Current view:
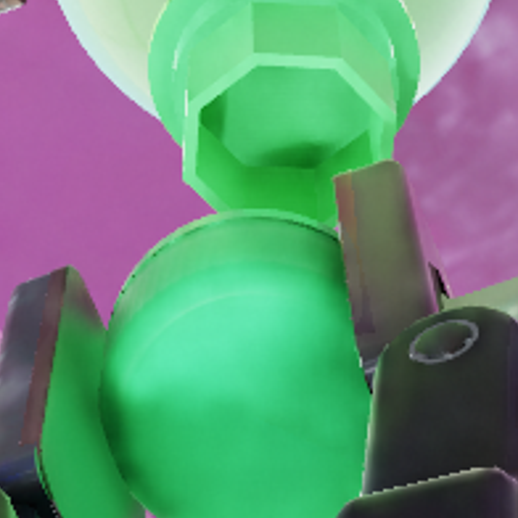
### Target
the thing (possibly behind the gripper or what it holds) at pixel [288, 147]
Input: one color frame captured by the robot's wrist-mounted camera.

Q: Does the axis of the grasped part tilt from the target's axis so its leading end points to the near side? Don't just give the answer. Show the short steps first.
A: If it were straight, the grasped part would be seen about 37° from end-on
It's seen about 22° from end-on
Its tail end leans 37 - 22 = 15° to the near side, so its leading end points to the far side
=> No
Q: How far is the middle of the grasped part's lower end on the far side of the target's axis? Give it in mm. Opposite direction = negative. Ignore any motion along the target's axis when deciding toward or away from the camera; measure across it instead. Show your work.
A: Leading end at (255, 348), target at (288, 147)
Gap along the axis ≈ 24.7 mm
Pushed straight on, it lands at (252, 214)
Its miss has a component of 66.0 px to the far side
Scale that way ≈ 7.72 px/mm
Offset = 66.0 / 7.72 = 8.5 mm
=> 8.5
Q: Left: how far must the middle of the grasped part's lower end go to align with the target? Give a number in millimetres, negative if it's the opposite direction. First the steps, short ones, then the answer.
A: Leading end at (255, 348), target at (288, 147)
Gap along the axis ≈ 24.7 mm
Pushed straight on, it lands at (252, 214)
Its miss has a component of 38.9 px left
Scale that way ≈ 9.07 px/mm
Offset = 38.9 / 9.07 = 4.3 mm
=> -4.3
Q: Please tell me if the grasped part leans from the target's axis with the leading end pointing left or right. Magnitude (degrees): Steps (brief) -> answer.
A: Leading end at (255, 348)
10 mm back along its center line: (255, 388)
If it were straight, that would be at (257, 411)
The difference has a component of 0.5 px left
At about 10.52 px/mm, that's 0.5 / 10.52 = 0.0 mm
Its tail end leans asin(0.0 / 10) = 0° that way
=> 0 degrees
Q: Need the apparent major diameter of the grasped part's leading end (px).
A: 296
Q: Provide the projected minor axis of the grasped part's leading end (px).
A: 274
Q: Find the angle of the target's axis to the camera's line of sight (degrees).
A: 31
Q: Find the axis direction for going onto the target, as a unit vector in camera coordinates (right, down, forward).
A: [-0.04, -0.49, 0.87]
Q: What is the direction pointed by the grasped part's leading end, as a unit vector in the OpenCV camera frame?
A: [-0.03, -0.26, 0.96]
